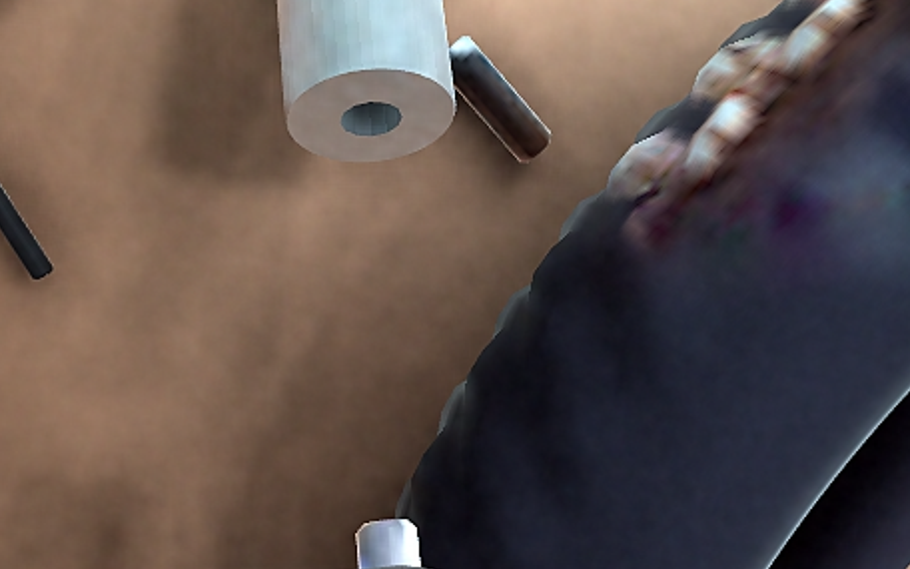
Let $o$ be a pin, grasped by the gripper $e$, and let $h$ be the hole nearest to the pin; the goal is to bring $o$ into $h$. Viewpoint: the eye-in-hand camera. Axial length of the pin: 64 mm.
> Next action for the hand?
Shift the pin 3.3 mm to the right and 8.7 mm further from the camera. Then push it straight in.
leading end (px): [385, 522]
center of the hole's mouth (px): [371, 119]
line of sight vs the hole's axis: 58°
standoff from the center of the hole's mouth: 61.8 mm
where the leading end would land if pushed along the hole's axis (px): [345, 88]
